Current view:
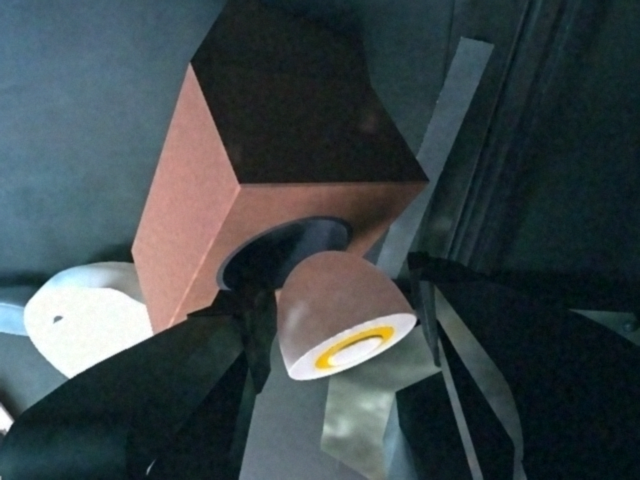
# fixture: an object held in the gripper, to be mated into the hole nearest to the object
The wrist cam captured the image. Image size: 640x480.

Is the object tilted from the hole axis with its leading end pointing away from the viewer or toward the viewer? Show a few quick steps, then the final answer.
Leading end at [313, 259]
20 mm back along its center line: [340, 319]
If it were straight, that would be at [340, 320]
The difference has a component of 0.6 px toward the viewer
At about 1.03 px/mm, that's 0.6 / 1.03 = 0.6 mm
Its rear end leans asin(0.6 / 20) = 2° that way, so its leading end points away from the viewer
So: away
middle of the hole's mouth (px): [286, 259]
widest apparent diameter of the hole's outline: 133 px
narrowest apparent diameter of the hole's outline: 56 px
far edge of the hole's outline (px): [298, 281]
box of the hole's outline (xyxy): [222, 219, 347, 293]
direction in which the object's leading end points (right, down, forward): [-0.38, -0.81, 0.45]
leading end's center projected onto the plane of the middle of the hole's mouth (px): [308, 249]
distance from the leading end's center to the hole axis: 7.1 mm
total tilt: 2 degrees
